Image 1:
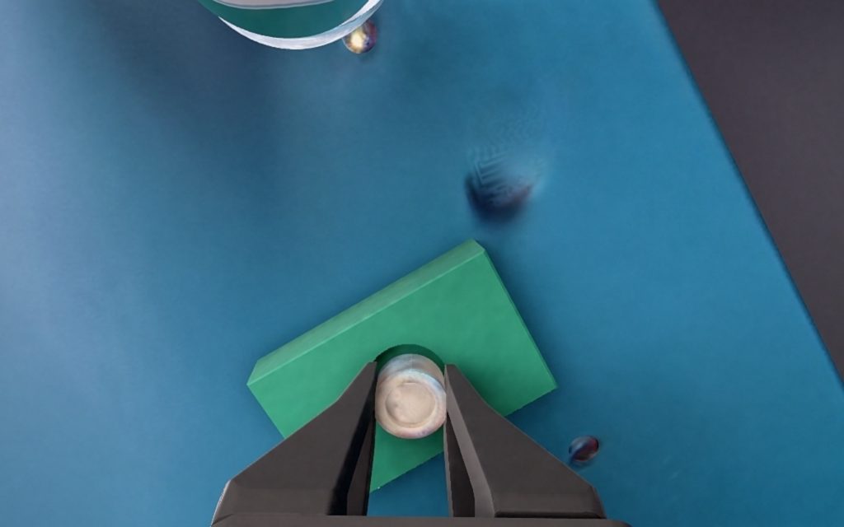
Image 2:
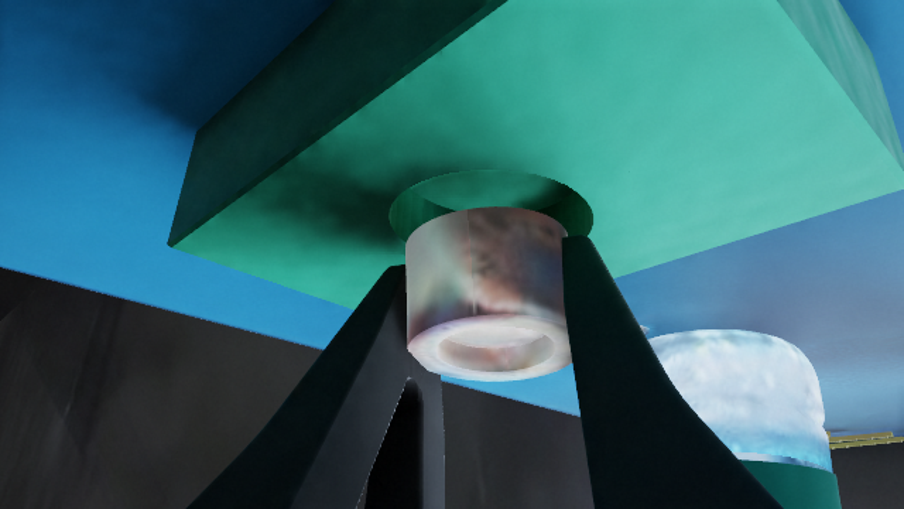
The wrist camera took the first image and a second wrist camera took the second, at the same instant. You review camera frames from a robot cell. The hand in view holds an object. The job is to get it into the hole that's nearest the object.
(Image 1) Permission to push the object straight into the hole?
Not yet. Swing the object's back end 5 degrees to the right, pivoting on its leading end. Then slide it straight in.
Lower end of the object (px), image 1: (410, 386)
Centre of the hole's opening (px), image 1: (407, 384)
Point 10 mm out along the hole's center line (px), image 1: (410, 398)
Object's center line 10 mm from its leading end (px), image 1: (410, 400)
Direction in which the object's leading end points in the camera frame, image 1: [-0.03, -0.21, 0.98]
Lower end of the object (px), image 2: (486, 248)
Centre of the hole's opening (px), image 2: (490, 225)
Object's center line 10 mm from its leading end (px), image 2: (491, 316)
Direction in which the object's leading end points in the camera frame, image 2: [-0.03, -0.89, 0.46]
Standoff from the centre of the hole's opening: 3.1 mm
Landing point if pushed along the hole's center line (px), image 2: (487, 227)
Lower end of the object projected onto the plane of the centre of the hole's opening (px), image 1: (409, 382)
